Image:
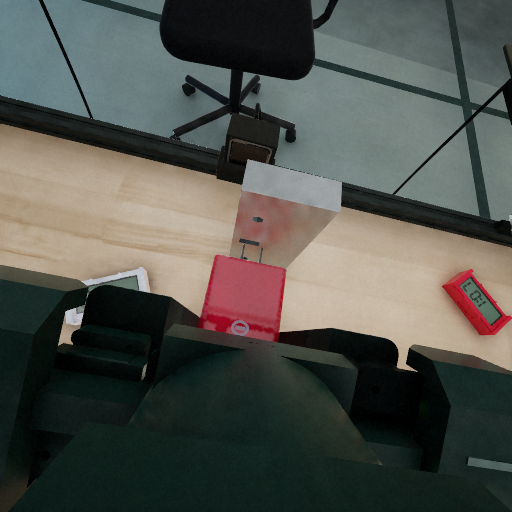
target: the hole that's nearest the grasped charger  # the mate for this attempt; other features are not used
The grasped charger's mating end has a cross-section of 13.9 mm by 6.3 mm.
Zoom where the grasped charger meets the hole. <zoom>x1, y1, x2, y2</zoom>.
<zoom>200, 210, 310, 320</zoom>
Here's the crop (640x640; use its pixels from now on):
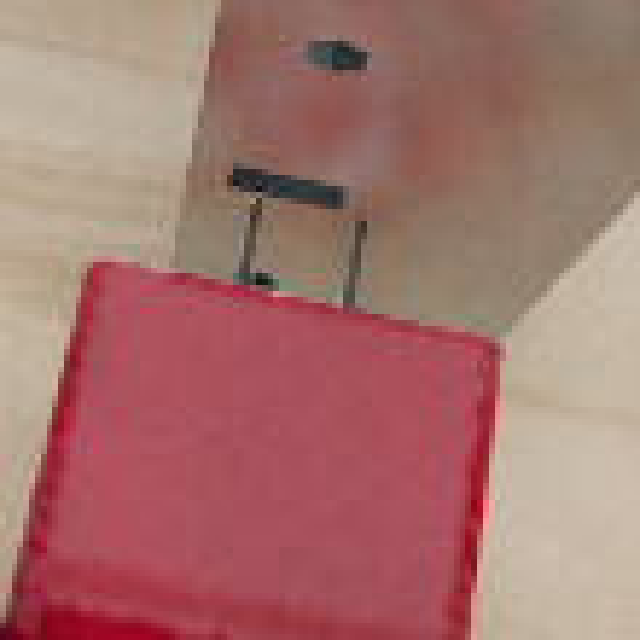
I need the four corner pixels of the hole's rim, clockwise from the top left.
(232, 164), (351, 189), (341, 211), (226, 187)
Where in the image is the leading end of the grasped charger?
(307, 214)
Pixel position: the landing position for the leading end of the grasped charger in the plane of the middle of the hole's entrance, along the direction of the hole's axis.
(311, 192)
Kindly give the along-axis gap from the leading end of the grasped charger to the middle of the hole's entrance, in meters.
0.0030 m
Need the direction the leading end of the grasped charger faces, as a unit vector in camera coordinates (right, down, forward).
[0.16, -0.91, 0.39]
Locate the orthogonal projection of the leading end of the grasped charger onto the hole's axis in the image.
(284, 210)
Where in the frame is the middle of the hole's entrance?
(288, 188)
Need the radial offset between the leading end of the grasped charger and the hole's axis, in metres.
0.0029 m
